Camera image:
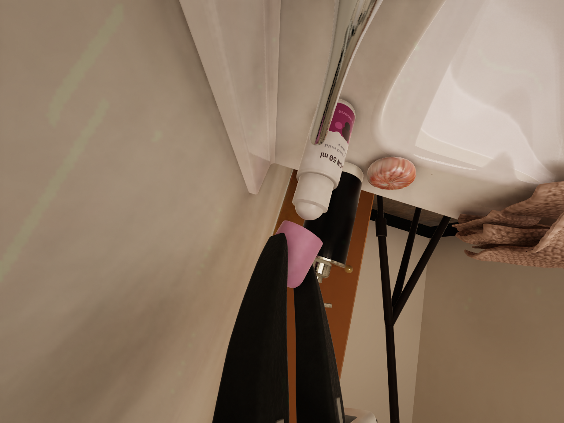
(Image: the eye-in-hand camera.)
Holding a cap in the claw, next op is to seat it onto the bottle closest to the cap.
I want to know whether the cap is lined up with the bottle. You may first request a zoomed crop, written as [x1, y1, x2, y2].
[260, 170, 360, 270]
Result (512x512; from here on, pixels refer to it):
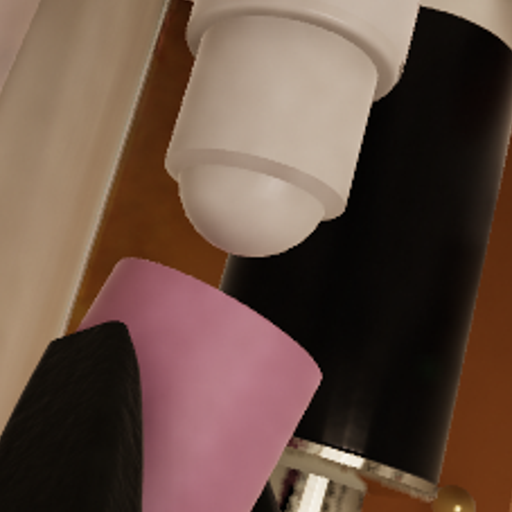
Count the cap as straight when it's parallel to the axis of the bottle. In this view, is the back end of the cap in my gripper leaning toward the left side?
Yes
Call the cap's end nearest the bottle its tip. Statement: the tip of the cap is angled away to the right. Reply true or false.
true
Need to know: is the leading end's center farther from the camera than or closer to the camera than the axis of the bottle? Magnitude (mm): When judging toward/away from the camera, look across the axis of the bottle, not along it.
farther, 0.5 mm
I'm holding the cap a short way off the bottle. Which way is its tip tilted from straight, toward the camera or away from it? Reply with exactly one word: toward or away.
away
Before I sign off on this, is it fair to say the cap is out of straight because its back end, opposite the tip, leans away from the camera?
No
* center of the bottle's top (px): [234, 251]
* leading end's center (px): [216, 321]
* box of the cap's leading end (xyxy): [118, 256, 322, 382]
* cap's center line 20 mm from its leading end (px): [153, 431]
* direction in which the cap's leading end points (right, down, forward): [0.51, -0.82, 0.26]
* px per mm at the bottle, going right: 6.2
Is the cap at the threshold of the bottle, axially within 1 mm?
no
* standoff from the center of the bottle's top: 11.7 mm
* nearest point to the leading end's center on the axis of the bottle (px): [215, 320]
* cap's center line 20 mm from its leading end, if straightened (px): [182, 445]
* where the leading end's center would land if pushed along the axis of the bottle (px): [235, 252]
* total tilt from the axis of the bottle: 14 deg
